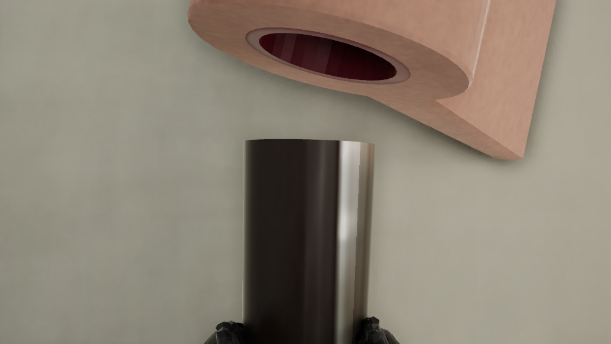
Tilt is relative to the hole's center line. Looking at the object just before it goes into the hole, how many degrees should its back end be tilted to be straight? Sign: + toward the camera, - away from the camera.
+4°
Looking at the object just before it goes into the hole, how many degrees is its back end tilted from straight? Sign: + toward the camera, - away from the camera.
-4°
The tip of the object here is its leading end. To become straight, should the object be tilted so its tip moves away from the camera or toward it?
It should be tilted so its tip moves away from the camera.
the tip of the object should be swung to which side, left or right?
right
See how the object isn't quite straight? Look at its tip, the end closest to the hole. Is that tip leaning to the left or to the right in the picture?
Left
